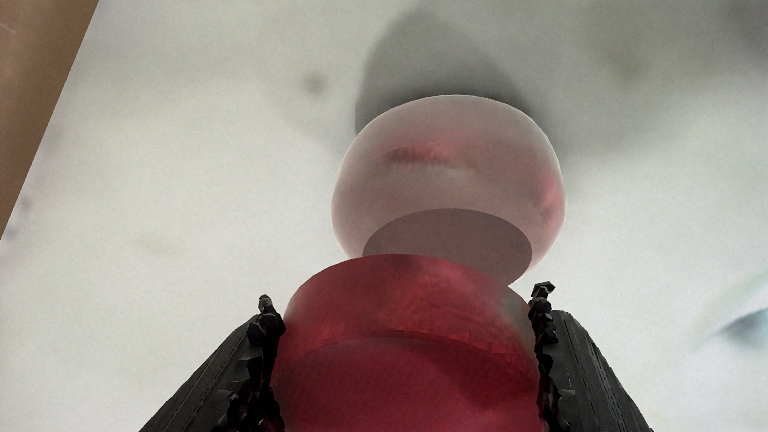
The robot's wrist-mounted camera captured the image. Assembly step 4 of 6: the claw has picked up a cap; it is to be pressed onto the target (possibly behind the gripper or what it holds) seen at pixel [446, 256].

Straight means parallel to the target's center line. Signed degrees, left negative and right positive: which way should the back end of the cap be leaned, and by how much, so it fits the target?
+2°
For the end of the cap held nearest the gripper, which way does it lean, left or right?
left
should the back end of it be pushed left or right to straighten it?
right
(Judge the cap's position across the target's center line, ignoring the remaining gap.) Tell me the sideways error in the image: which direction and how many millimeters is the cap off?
Left, 4.9 mm
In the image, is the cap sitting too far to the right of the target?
No
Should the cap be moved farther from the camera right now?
Yes
